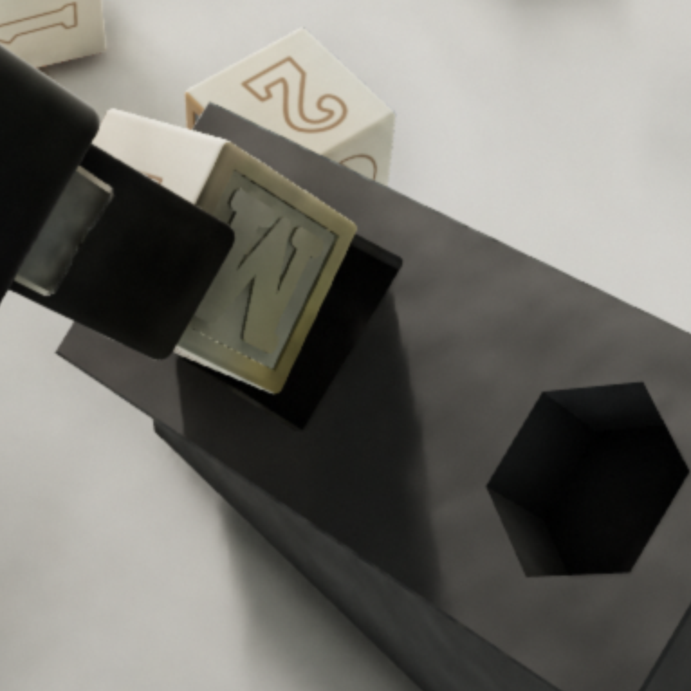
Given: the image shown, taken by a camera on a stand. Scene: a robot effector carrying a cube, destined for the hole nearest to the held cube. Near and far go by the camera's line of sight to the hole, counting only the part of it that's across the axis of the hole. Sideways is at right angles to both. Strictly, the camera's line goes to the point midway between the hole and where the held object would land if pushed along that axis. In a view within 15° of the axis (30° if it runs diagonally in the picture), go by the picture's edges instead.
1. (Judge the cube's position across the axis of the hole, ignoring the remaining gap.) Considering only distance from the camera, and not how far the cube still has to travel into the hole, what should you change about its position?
Move it closer to the camera

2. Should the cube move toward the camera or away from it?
toward

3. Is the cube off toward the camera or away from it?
away

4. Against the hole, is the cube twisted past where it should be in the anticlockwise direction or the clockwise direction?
anticlockwise

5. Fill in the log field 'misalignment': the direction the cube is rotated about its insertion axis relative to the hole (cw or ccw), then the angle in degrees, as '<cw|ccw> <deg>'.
ccw 6

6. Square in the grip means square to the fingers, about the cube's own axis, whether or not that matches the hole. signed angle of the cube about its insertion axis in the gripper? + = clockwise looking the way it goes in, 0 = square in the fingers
-7°

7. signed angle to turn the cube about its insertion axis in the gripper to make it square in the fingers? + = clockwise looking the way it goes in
+7°

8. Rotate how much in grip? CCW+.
-7°

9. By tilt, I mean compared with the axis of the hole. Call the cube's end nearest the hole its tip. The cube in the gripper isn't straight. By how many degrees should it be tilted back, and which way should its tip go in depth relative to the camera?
5°, tip away from the camera

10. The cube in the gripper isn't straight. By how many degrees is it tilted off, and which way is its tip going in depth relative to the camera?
5°, tip toward the camera

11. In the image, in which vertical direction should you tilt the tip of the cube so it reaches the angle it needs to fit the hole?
Down

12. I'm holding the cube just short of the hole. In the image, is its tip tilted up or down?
Up

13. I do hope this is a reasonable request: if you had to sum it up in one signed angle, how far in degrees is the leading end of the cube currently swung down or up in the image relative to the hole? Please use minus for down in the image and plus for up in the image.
+2°
